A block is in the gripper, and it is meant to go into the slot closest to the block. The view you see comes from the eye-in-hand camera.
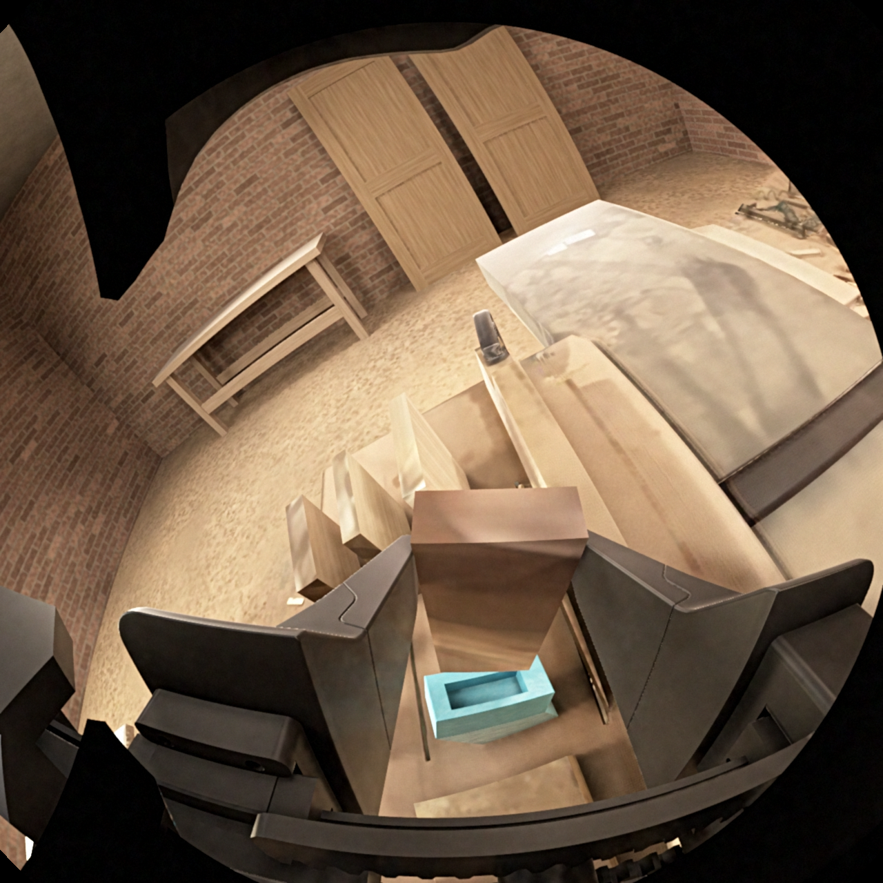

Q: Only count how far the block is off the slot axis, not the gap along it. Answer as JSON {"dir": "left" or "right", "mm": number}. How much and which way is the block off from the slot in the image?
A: {"dir": "left", "mm": 4}
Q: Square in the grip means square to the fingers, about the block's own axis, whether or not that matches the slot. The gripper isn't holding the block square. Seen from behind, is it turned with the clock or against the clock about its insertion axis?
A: It's turned with the clock.
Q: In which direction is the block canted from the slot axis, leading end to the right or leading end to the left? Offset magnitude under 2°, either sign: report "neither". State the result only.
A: neither
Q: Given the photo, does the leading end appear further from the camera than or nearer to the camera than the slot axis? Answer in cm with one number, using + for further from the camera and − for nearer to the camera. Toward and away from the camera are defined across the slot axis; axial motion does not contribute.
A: 0.0
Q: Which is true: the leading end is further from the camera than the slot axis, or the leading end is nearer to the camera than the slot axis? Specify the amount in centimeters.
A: 0.0 cm
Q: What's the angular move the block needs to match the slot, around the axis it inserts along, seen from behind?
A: 15 degrees counterclockwise
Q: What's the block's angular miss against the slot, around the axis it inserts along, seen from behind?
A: 15 degrees clockwise
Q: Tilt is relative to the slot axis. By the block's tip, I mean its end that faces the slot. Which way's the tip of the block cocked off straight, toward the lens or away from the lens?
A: Away
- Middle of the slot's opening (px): [486, 688]
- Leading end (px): [484, 656]
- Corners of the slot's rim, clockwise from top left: [443, 683], [518, 667], [528, 691], [451, 710]
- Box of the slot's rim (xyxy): [443, 667, 528, 710]
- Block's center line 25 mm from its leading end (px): [486, 640]
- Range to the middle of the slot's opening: 23.7 cm
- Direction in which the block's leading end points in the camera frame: [0.06, 0.72, 0.69]
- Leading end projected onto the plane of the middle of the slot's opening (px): [479, 687]
